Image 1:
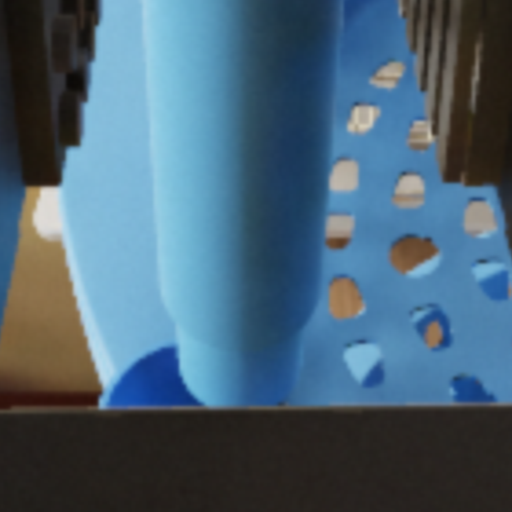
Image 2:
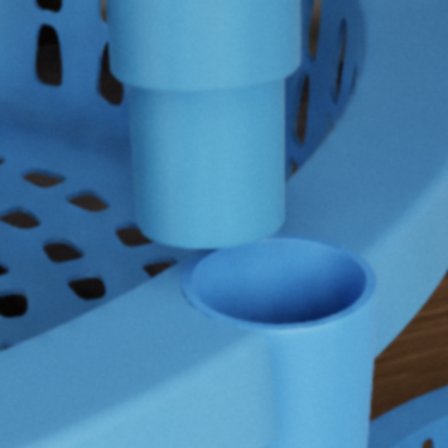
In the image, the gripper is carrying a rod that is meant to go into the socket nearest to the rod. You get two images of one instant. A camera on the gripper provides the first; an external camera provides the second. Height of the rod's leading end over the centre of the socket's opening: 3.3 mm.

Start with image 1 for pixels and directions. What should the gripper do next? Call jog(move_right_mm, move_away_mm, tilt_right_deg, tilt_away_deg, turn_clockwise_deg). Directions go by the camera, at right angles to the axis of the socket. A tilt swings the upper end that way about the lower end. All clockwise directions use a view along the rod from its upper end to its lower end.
jog(-10.3, -1.9, -7, 4, 0)
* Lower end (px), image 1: (240, 359)
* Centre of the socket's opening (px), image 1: (176, 407)
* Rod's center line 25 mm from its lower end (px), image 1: (241, 246)
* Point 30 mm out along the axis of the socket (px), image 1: (135, 269)
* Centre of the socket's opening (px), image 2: (278, 279)
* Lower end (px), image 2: (210, 224)
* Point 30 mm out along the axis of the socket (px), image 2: (281, 21)
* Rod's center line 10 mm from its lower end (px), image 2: (208, 140)
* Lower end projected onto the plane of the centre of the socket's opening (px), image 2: (211, 250)
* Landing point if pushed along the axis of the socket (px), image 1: (243, 373)
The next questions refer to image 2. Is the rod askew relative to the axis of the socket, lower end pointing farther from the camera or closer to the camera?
Closer
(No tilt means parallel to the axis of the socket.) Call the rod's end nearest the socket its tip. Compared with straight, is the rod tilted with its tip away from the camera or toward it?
It's tilted with its tip toward the camera.
